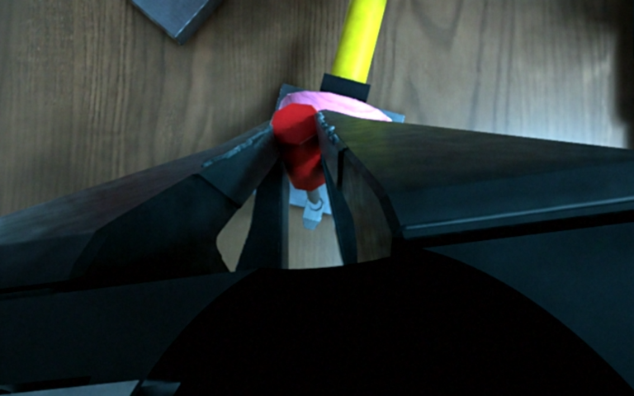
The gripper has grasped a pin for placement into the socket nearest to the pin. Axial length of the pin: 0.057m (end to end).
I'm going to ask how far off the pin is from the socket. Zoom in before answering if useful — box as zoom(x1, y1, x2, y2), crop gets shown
zoom(270, 160, 370, 260)
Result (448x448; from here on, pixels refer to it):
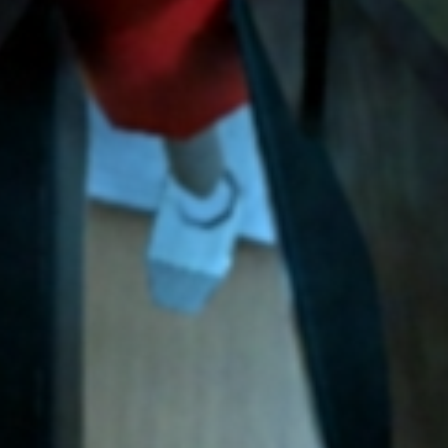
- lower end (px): [203, 190]
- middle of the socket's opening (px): [203, 193]
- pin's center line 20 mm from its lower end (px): [181, 100]
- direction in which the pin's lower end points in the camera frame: [0.09, 0.41, 0.91]
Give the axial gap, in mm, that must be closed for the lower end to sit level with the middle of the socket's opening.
Unclear when looking along the axis: probably 30 to 48 mm. A look from the side would settle it.
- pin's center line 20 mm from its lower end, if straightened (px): [202, 184]
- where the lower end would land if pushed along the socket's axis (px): [206, 197]
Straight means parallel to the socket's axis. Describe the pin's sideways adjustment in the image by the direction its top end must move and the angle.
Right, 5.3°
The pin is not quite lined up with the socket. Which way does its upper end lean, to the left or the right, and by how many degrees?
To the left, 5.3°
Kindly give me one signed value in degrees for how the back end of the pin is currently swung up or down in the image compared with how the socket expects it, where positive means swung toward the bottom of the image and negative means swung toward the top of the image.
-22.1°
